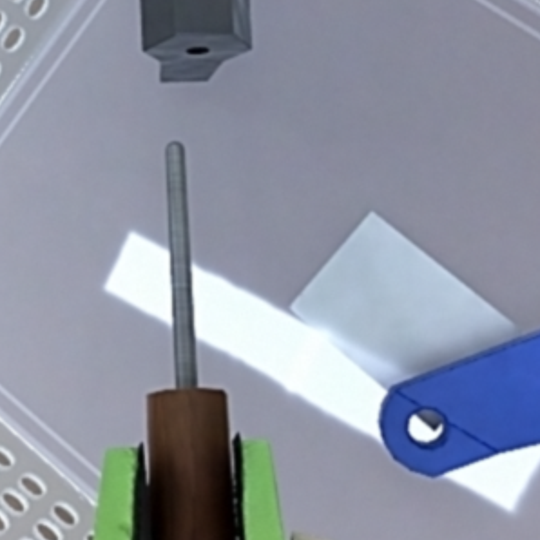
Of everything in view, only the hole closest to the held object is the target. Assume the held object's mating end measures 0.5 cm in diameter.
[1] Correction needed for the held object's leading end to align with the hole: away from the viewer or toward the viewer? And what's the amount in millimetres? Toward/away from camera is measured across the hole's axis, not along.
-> Away, 1.9 mm

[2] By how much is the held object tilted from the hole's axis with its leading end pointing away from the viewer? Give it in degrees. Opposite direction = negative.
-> 17

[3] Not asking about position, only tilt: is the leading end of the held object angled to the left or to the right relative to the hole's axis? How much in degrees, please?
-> Left, 1°

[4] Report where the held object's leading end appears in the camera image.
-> [174, 142]

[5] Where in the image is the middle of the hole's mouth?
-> [197, 51]

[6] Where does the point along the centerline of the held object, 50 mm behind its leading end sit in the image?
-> [184, 339]

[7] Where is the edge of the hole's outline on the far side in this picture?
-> [197, 54]

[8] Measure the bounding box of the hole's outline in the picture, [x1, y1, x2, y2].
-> [185, 47, 209, 54]

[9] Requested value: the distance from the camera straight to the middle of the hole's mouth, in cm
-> 19.5 cm

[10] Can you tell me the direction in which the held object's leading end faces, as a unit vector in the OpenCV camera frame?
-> [-0.03, -0.92, 0.38]

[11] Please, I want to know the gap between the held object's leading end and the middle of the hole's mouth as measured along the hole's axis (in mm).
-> 23.7 mm

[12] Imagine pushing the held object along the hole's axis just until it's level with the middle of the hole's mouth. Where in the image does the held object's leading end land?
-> [170, 50]

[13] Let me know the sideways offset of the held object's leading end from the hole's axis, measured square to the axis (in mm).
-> 7.2 mm

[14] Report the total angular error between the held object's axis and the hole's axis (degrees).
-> 17°
